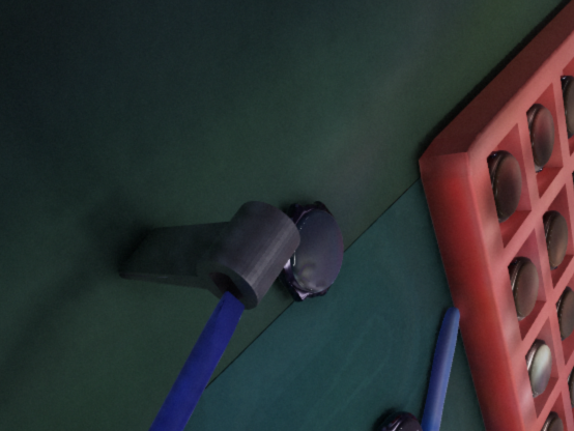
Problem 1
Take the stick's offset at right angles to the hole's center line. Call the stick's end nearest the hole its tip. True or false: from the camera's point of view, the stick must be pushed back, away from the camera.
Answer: True
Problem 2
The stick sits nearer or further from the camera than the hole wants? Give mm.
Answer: Nearer, 2.8 mm.
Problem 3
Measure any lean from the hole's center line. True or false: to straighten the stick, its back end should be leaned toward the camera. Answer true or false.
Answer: true
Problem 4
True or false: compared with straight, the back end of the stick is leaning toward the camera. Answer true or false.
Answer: false
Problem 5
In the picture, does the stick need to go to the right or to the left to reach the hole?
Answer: It needs to go to the left.
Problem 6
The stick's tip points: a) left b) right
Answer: a
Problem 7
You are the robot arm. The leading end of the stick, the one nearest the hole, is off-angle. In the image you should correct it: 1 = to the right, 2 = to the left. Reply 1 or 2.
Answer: 1
